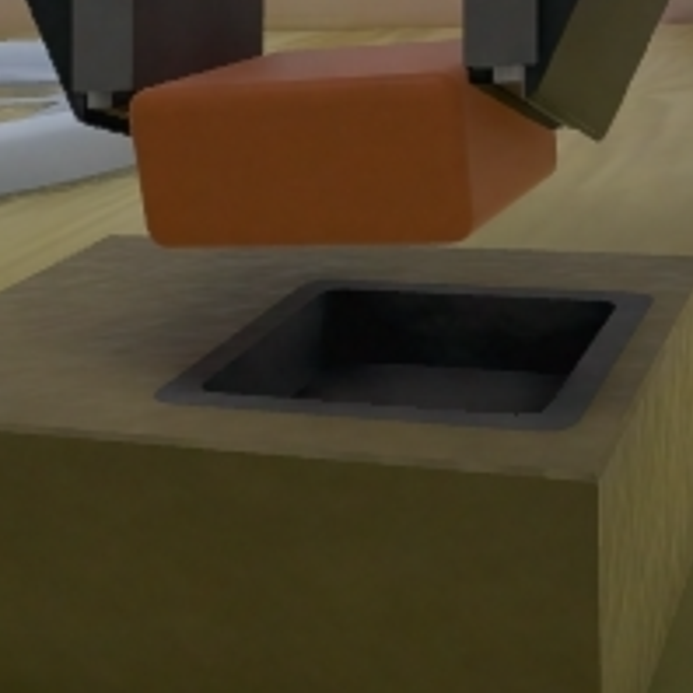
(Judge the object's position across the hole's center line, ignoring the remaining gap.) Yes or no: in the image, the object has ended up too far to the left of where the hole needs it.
Yes

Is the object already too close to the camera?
Yes

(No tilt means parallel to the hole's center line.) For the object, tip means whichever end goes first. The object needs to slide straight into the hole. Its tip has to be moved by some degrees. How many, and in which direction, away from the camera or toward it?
3 degrees, away from the camera.

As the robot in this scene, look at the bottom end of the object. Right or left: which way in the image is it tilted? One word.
right

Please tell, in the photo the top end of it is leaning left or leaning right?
left

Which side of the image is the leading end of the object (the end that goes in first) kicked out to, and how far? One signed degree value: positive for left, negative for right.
-2°
